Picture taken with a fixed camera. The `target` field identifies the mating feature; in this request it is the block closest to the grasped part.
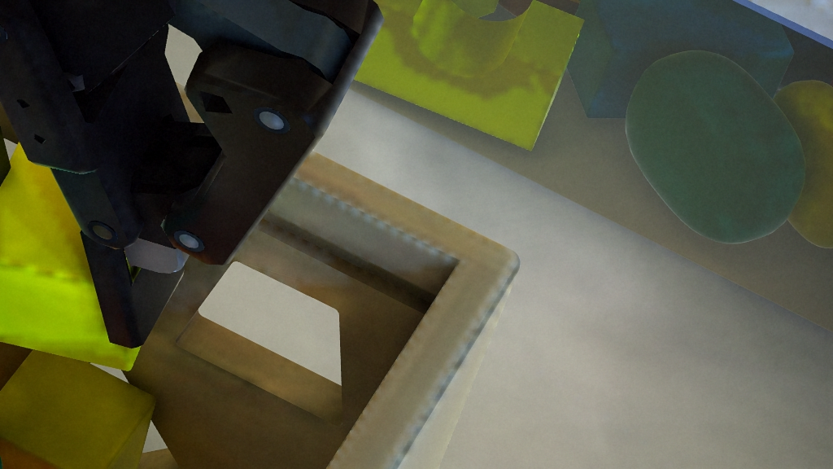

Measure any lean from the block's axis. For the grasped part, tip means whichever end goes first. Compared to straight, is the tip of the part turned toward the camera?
No
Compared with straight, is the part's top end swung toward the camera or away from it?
The top end is swung toward the camera.
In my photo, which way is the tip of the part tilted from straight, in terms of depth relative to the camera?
Away from the camera
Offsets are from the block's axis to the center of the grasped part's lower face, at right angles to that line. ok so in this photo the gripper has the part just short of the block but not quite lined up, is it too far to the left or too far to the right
too far to the left
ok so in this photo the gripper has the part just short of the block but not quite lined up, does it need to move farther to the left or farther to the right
farther to the right
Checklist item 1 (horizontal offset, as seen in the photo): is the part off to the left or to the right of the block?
Left
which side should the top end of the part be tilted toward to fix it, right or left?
right
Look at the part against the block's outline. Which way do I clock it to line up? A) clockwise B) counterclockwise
A
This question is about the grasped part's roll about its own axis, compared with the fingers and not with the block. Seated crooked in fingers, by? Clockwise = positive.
-6°
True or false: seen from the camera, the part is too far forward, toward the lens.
True
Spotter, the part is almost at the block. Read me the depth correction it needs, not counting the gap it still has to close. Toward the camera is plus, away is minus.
-5.0 mm
